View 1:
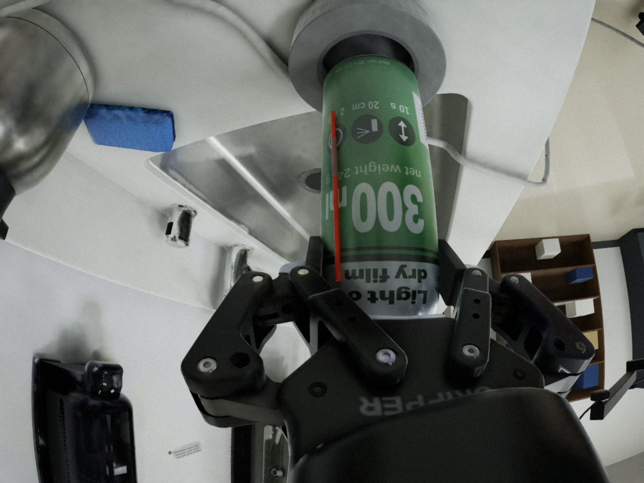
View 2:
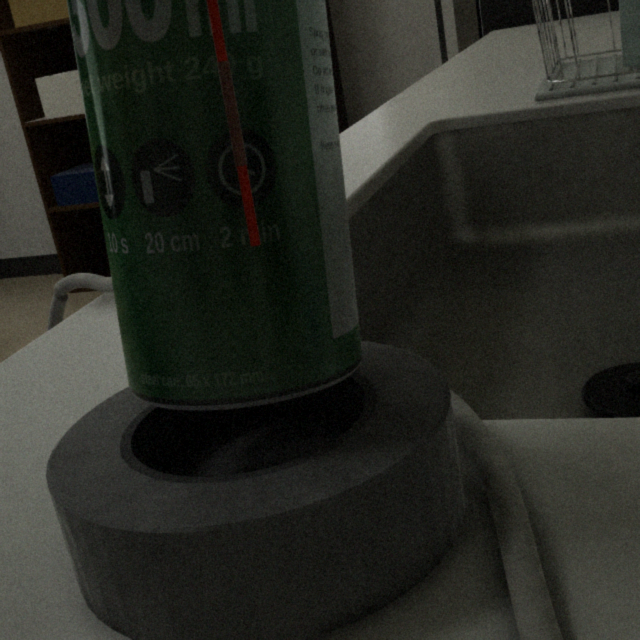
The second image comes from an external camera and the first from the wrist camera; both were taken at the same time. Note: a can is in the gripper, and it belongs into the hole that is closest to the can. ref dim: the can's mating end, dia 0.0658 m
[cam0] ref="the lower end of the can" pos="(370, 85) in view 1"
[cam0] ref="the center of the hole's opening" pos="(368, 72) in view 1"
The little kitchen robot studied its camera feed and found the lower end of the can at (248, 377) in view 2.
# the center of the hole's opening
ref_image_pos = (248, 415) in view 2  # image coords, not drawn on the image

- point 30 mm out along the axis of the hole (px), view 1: (370, 99)
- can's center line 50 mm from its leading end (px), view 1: (374, 144)
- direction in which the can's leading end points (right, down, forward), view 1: [0.02, -0.98, 0.21]
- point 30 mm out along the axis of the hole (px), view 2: (226, 316)
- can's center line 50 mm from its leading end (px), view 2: (224, 201)
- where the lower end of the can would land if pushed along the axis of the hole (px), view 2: (254, 407)
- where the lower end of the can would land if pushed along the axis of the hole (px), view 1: (369, 77)
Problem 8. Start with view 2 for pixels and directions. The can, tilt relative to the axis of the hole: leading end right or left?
left
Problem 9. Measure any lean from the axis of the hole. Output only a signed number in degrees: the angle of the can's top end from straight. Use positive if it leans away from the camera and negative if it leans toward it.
6.9
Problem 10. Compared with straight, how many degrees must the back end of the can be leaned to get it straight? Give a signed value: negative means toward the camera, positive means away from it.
-6.9°
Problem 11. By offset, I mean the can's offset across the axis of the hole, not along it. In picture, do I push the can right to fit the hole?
No
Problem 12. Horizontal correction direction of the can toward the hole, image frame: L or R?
L
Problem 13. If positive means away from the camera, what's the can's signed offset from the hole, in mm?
+4.5 mm
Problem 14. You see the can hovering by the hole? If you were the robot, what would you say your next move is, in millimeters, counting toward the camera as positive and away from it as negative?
+4.5 mm
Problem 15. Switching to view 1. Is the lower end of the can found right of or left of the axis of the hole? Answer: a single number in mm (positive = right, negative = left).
+0.7
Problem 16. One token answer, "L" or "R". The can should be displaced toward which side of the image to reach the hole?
L
